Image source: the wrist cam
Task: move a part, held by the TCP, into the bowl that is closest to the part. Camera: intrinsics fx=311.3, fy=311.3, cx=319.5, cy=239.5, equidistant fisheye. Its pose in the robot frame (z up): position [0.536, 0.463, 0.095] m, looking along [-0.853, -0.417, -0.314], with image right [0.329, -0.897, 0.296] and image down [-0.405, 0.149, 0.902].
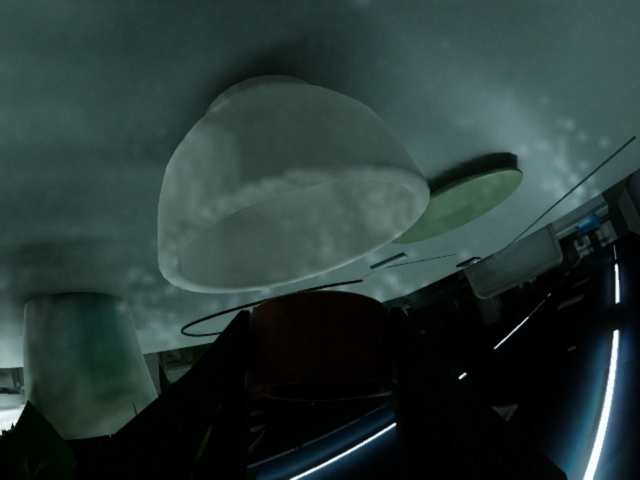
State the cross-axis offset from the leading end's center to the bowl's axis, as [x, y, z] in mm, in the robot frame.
[4.1, 0.7, 0.0]
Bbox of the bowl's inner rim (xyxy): [176, 181, 417, 290]

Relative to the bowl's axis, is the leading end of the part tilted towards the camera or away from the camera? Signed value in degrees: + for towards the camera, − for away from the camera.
-18

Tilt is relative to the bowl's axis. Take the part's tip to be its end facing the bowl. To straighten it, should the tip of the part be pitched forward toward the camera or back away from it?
The tip should be pitched forward toward the camera.
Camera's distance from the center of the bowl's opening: 11.0 cm
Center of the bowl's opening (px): [301, 250]
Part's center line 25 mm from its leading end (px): [321, 390]

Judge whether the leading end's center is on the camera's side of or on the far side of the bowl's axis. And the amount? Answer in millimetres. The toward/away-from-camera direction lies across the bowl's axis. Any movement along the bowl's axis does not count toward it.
Far side, 4 mm

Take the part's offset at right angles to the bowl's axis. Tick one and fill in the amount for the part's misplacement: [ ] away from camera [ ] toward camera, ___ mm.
Away from camera, 4 mm
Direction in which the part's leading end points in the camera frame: [-0.02, -0.81, 0.59]

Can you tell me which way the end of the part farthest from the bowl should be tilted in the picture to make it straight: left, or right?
Right
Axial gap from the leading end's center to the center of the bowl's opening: 24 mm

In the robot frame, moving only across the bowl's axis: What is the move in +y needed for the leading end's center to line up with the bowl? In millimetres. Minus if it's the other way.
1
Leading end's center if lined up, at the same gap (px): [321, 317]
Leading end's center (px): [319, 319]
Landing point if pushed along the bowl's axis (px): [300, 254]

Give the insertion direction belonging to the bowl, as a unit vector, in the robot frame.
[0.00, 0.00, -1.00]
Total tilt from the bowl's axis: 23°
